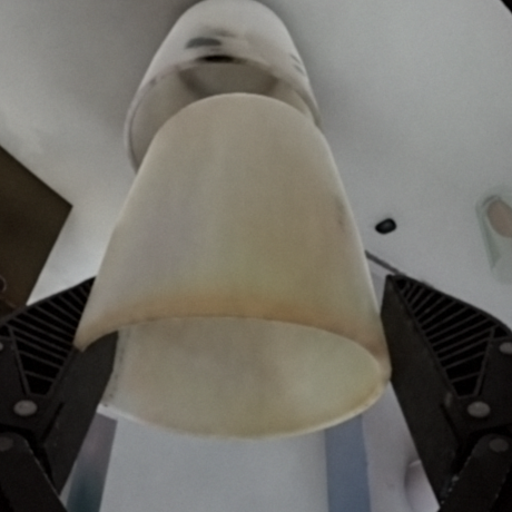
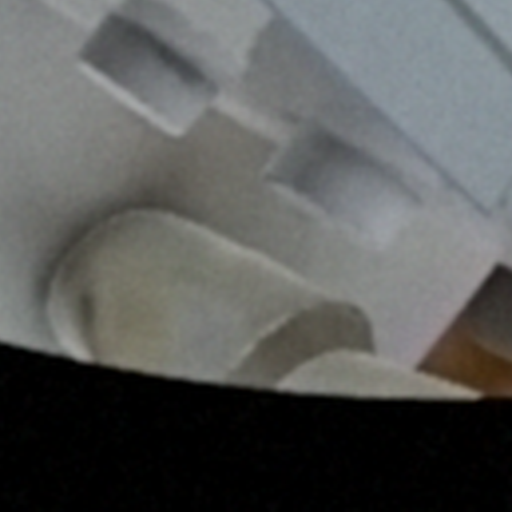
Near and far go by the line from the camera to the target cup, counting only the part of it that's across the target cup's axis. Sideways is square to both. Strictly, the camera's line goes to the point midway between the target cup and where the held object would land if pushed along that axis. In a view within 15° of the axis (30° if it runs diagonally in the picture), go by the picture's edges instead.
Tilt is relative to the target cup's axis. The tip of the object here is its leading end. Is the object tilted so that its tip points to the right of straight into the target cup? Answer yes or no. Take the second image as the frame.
no

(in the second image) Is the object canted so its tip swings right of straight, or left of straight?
Left

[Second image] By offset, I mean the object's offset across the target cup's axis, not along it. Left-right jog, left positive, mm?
-7.2 mm

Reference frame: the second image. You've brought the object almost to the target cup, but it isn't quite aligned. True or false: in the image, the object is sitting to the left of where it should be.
True
